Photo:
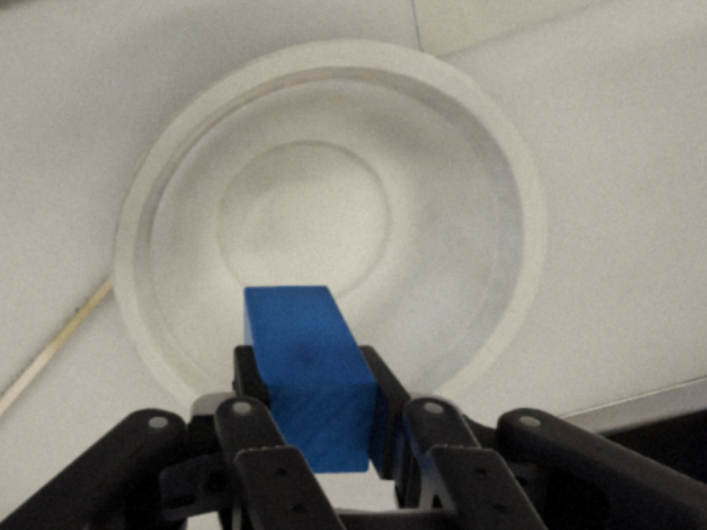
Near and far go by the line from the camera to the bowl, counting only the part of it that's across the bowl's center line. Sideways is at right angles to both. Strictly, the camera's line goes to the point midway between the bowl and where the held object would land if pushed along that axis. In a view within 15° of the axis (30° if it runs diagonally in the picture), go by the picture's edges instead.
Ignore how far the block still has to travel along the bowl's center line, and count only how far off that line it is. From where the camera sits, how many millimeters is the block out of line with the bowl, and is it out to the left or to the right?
21.2 mm, to the left

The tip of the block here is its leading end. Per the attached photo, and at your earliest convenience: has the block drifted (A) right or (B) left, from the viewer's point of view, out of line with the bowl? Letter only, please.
B

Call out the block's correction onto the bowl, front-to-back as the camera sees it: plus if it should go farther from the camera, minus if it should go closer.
-8.5 mm

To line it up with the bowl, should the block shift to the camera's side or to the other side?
the camera's side
